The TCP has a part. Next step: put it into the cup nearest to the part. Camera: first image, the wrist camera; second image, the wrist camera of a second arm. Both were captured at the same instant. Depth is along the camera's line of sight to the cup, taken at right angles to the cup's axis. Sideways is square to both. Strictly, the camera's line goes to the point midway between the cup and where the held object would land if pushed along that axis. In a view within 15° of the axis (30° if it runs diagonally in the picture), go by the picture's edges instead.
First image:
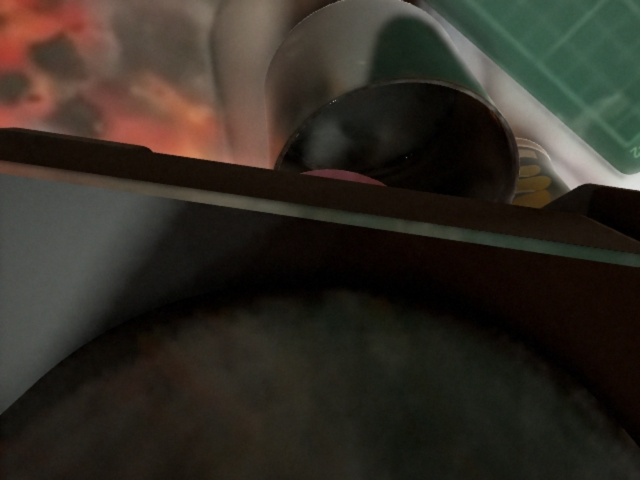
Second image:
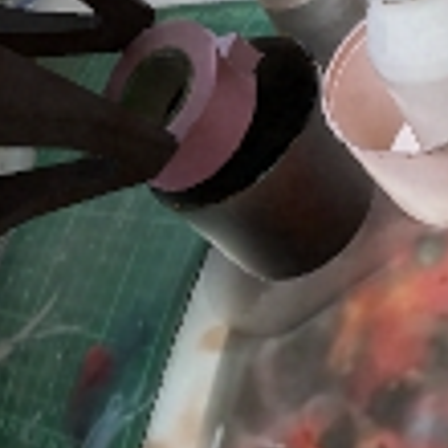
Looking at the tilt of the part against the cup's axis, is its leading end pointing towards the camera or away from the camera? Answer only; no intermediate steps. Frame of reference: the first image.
away
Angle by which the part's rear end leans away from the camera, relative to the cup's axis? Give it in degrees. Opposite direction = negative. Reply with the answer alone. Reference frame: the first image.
-10
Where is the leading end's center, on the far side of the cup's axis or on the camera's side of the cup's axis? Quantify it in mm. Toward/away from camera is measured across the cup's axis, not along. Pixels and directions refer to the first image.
camera's side, 5.9 mm
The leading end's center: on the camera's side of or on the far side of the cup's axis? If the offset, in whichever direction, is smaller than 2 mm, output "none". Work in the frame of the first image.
camera's side
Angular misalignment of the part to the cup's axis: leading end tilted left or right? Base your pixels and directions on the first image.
right
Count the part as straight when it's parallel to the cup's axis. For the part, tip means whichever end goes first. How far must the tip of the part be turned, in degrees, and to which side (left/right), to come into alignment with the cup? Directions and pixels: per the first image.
10 degrees, left
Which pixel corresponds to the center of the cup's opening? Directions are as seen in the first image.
(395, 192)
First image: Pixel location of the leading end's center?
(337, 248)
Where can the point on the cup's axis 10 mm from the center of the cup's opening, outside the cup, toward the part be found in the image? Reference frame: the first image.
(403, 216)
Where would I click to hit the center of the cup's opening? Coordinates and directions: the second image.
(226, 116)
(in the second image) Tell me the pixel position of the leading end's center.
(193, 116)
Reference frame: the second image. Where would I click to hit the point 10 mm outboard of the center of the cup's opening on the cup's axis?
(210, 96)
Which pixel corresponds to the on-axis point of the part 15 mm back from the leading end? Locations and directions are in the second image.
(161, 95)
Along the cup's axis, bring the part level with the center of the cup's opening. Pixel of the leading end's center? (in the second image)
(231, 159)
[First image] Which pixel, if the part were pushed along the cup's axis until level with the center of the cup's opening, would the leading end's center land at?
(325, 193)
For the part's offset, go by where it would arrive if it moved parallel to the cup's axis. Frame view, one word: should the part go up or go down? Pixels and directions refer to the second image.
up
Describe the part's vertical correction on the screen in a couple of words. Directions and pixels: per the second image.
Move it up
